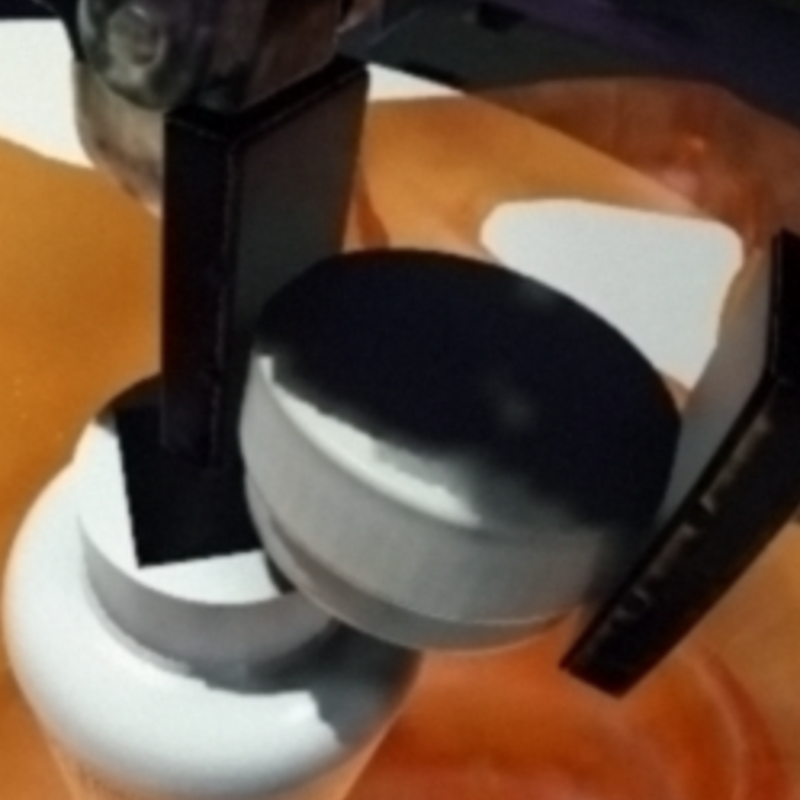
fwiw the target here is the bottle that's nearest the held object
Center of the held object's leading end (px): (428, 498)
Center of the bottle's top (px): (224, 469)
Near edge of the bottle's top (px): (182, 600)
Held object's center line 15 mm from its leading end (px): (476, 377)
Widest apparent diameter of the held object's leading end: 364 px
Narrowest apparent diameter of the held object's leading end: 253 px
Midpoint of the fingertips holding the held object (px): (425, 511)
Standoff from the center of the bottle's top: 4 mm
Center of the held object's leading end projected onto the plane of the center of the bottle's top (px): (419, 521)
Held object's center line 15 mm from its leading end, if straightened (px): (467, 391)

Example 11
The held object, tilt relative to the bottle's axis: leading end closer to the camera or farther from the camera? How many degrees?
Closer, 8°

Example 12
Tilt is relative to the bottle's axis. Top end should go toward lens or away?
toward

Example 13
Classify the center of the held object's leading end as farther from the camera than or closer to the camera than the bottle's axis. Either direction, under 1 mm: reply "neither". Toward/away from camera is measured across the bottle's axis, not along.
Closer
